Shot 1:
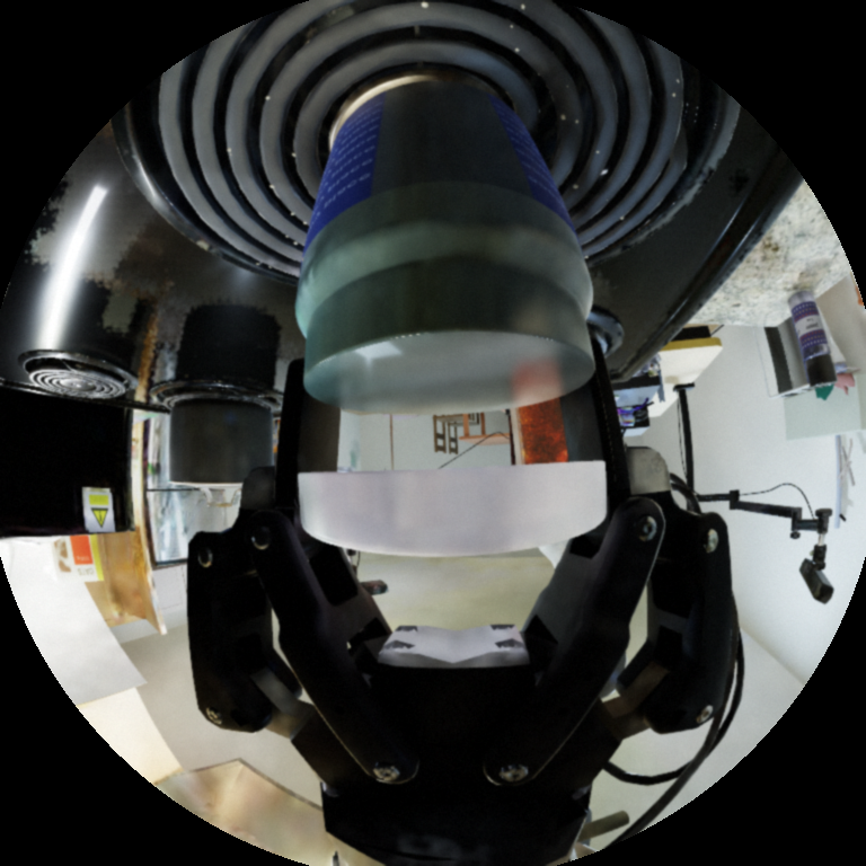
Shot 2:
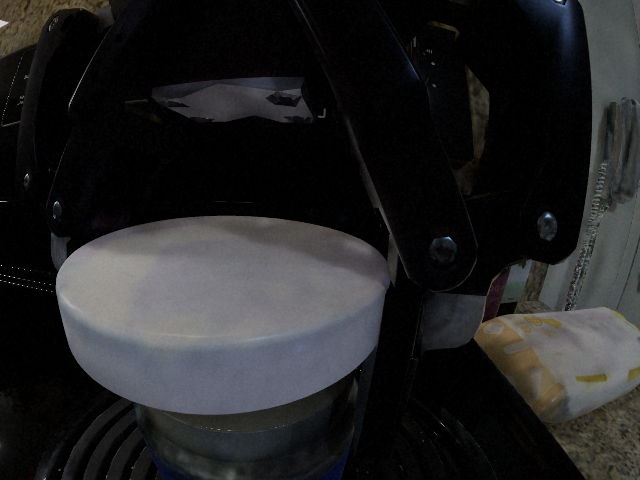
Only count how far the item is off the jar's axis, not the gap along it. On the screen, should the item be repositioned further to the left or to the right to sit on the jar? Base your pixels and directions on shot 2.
It should be repositioned further to the right.

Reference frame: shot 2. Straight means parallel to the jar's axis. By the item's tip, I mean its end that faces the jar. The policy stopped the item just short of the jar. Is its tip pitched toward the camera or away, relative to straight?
Its tip is pitched toward the camera.

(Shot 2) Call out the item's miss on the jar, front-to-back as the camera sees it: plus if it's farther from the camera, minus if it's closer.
-6.4 mm

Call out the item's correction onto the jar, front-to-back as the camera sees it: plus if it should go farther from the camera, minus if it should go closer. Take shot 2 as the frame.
+6.4 mm
